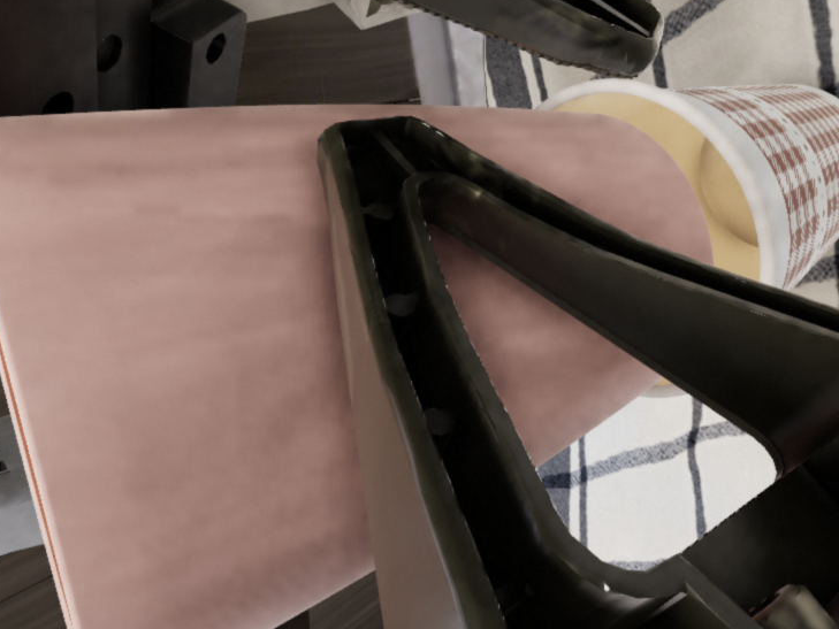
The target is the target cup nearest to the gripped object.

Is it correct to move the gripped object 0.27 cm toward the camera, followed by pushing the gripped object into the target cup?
No. That move goes the wrong way. Swing the gripped object's tail end 5.7 deg down in the image and 3.3 deg toward the camera, pivoting on its leading end. Move the gripped object 0.27 cm away from the camera. Then slide it straight in.
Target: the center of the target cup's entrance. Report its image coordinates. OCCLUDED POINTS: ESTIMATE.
(609, 247)
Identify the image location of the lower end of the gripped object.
(597, 251)
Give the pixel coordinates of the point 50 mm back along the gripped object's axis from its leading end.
(401, 308)
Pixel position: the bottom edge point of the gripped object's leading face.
(646, 381)
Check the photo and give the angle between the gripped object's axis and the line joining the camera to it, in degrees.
43.8 deg
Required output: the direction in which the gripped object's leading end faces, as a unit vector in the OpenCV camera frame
[0.79, -0.20, 0.59]
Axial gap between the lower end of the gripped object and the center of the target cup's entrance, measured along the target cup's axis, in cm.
0.75 cm
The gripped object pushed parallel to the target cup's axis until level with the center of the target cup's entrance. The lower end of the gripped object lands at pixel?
(617, 242)
